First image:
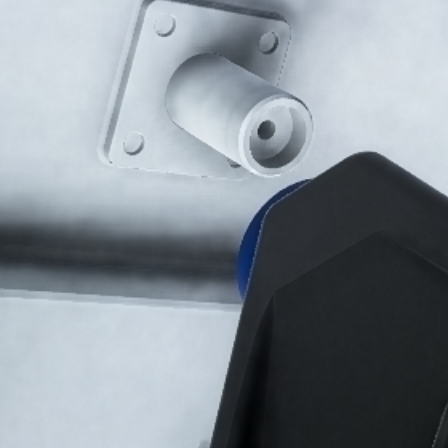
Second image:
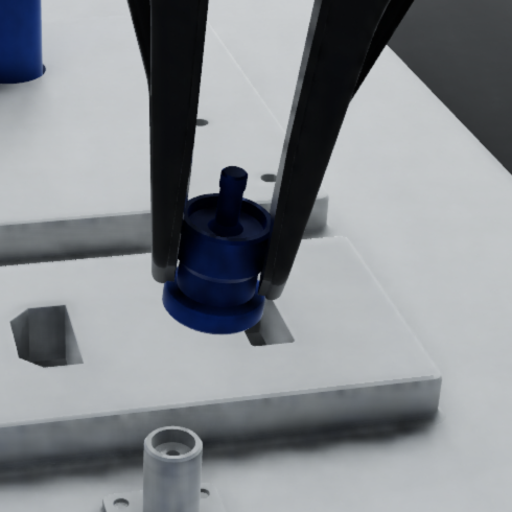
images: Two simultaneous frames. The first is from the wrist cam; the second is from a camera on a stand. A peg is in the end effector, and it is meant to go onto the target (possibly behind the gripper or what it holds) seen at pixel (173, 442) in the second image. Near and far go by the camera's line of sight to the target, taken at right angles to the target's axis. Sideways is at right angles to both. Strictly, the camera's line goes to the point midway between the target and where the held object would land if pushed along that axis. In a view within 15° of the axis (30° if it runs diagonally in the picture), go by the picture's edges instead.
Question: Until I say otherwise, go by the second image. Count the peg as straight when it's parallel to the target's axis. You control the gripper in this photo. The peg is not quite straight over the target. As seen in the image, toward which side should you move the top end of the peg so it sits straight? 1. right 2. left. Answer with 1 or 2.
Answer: 2

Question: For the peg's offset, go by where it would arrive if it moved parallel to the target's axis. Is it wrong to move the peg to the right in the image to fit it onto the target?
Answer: Yes

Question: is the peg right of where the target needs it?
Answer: yes

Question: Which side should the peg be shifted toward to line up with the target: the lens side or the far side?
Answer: the lens side

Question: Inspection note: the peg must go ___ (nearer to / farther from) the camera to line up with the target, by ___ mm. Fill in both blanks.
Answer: Nearer to, 7.2 mm

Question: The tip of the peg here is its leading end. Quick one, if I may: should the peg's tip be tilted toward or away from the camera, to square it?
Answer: Toward

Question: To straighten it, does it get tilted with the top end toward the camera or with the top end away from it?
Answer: Top away

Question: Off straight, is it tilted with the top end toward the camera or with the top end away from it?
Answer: Top toward
